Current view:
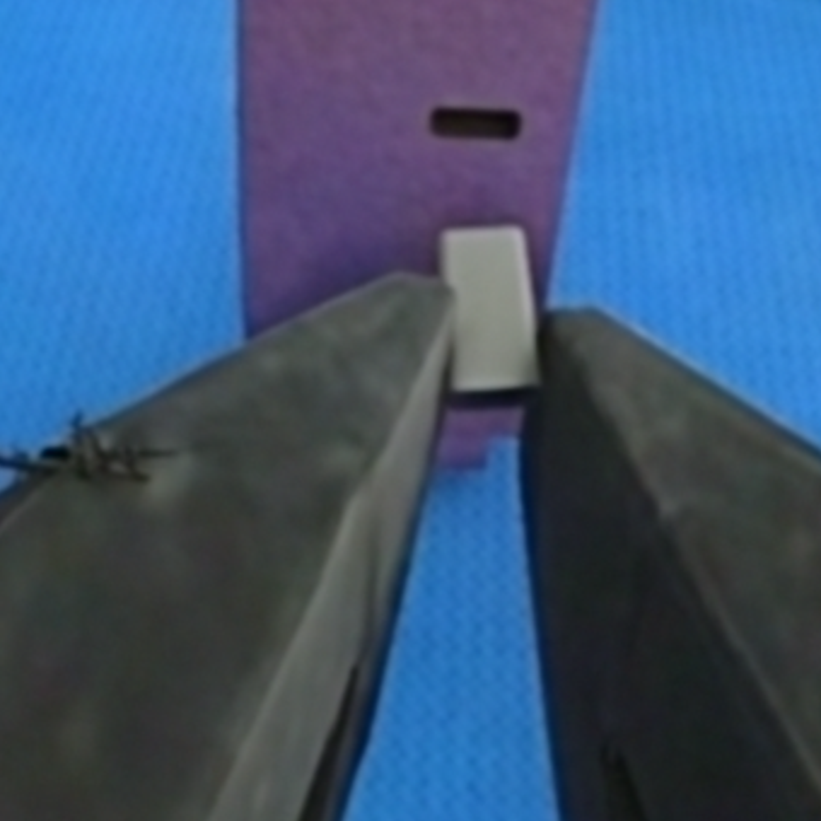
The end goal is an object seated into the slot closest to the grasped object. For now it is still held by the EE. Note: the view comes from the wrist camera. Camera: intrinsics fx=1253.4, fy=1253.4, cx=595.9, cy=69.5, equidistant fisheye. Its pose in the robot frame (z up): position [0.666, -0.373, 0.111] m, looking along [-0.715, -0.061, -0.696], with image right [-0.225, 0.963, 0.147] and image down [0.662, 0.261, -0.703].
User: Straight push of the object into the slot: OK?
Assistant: Not yet. Twist the object 7.2° clockwise, as seen from its back end. Move the object 0.5 mm right and 3.0 mm closer to the camera. Then guide it straight in.
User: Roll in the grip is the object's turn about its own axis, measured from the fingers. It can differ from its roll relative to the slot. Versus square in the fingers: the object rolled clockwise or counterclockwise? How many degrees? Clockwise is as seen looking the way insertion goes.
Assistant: 7.4° counterclockwise
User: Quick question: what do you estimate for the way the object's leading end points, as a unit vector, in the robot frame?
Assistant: [-0.92, -0.31, -0.24]
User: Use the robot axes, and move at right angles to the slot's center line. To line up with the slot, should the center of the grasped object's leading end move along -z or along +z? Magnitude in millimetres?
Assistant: 3.0 mm +z
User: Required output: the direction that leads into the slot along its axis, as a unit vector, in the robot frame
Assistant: [-0.92, -0.33, -0.23]
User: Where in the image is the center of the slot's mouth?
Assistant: (475, 123)
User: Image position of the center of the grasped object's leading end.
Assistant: (480, 240)
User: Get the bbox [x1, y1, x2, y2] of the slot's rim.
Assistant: [431, 107, 520, 139]
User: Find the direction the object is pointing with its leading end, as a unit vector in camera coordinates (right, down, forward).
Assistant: [-0.13, -0.52, 0.85]
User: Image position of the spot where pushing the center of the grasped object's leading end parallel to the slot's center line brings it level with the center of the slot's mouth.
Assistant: (472, 162)
